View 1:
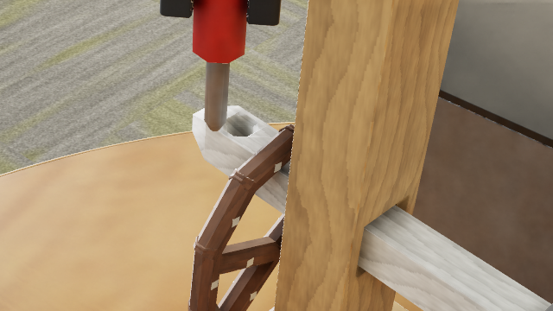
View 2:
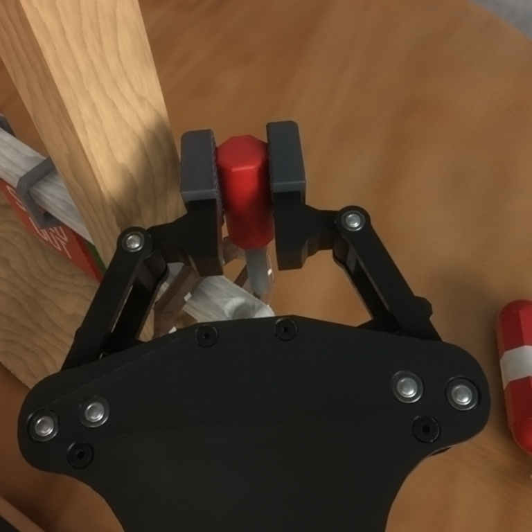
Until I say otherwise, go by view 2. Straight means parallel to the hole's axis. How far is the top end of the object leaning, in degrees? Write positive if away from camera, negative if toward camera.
+4.2°

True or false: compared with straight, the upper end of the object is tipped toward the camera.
False

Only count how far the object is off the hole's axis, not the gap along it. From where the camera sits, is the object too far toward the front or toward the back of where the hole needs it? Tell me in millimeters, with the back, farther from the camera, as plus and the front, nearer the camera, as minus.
+3.8 mm

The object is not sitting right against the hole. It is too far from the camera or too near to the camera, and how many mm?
Too far from the camera, by 3.8 mm.

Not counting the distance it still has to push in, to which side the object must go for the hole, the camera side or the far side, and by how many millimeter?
To the camera side, 3.8 mm.

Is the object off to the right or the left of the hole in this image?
The right

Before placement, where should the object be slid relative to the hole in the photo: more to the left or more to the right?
It should be slid more to the left.
